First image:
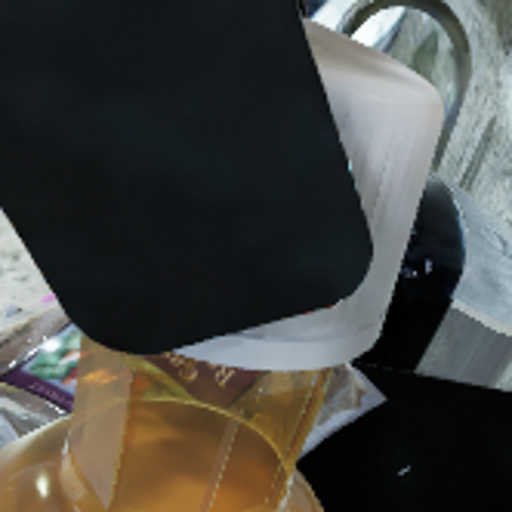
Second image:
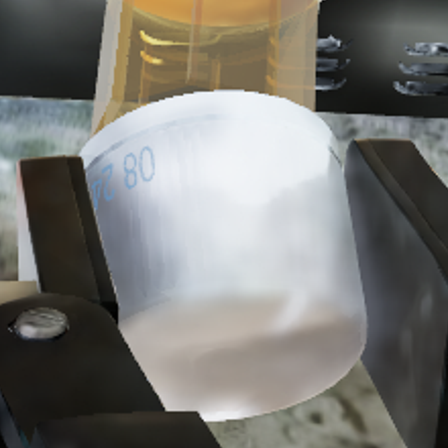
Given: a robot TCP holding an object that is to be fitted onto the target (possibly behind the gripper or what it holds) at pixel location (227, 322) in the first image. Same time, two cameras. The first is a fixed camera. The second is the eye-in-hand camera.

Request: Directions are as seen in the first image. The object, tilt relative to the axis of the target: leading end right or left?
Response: Right

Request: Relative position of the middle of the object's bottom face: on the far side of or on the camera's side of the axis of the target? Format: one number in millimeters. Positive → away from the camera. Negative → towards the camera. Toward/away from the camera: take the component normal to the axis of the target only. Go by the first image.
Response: 0.6

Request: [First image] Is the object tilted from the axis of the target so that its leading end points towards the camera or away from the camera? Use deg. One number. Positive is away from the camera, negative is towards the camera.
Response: -8

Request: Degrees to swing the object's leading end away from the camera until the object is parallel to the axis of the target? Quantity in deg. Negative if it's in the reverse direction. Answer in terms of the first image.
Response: 8
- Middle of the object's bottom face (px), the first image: (235, 286)
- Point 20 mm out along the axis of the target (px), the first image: (275, 150)
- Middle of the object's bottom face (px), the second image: (203, 175)
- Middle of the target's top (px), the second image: (199, 143)
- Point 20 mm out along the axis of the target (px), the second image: (190, 295)
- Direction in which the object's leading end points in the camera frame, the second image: [-0.01, -0.81, 0.59]
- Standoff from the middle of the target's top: 4.3 mm
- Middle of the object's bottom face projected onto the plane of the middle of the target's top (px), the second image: (204, 143)
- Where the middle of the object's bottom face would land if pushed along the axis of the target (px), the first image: (226, 318)

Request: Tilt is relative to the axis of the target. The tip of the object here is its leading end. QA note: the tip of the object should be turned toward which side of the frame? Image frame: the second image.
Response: Right

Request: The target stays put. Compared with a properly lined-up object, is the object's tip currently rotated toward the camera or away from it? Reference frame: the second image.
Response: The tip is rotated 4° away from the camera.

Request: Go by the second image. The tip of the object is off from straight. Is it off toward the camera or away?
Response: away
